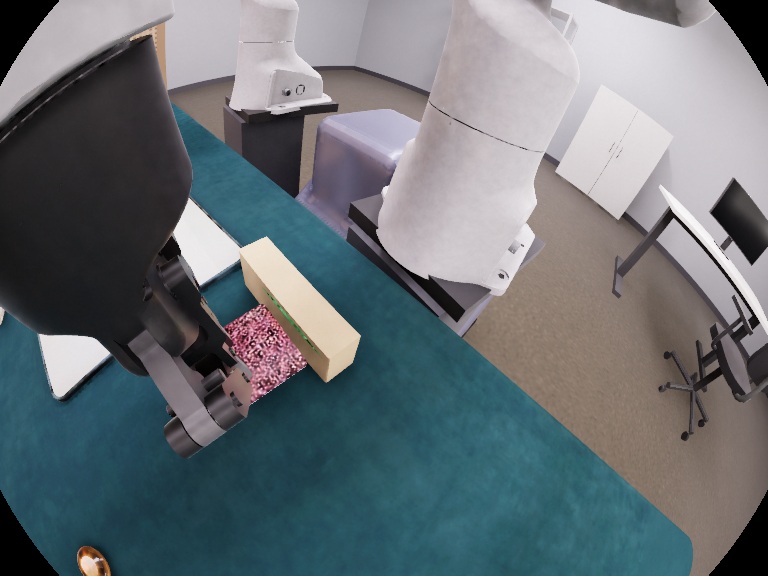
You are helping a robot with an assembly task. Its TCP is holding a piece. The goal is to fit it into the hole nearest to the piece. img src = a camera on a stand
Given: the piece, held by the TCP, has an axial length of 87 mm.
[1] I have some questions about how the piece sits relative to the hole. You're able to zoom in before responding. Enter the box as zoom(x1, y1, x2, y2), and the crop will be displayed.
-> zoom(230, 260, 360, 390)
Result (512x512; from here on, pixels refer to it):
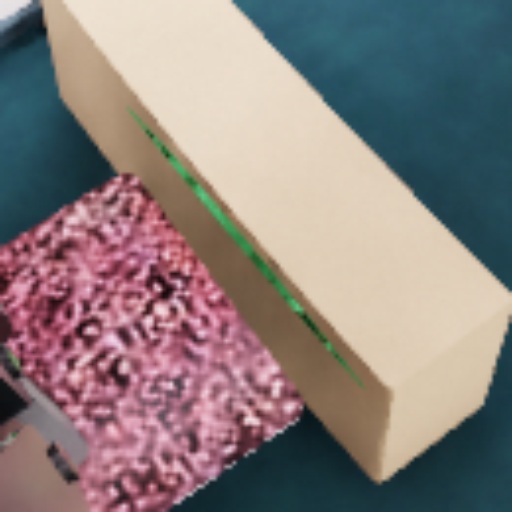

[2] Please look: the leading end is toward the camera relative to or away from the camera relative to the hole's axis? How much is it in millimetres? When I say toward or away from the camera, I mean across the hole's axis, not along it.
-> Hard to tell from this view: probably between 5.0 mm toward and 5.0 mm away. I'd look again from closer, or from another side.

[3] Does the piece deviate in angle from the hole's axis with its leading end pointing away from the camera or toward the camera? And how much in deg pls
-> toward, 6.4 degrees

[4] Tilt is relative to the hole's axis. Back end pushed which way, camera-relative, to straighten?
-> Toward the camera.

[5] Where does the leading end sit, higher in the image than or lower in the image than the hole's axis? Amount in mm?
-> lower, 5.0 mm

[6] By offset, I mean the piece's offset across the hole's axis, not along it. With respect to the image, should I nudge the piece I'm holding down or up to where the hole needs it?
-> up

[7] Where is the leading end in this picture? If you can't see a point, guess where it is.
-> (212, 279)

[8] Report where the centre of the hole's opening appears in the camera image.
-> (233, 232)

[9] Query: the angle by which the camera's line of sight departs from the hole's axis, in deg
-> 73.4 degrees

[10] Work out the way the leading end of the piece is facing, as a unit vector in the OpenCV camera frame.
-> [0.73, -0.49, 0.48]

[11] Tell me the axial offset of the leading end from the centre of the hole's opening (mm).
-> 7.7 mm

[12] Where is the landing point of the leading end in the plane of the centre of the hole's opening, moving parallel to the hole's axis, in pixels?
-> (248, 257)

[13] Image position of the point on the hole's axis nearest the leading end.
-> (197, 254)

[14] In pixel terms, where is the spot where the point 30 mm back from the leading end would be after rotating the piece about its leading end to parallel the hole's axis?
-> (65, 373)

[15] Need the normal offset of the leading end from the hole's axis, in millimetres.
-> 5.0 mm

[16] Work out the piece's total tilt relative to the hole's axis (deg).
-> 6.5 degrees
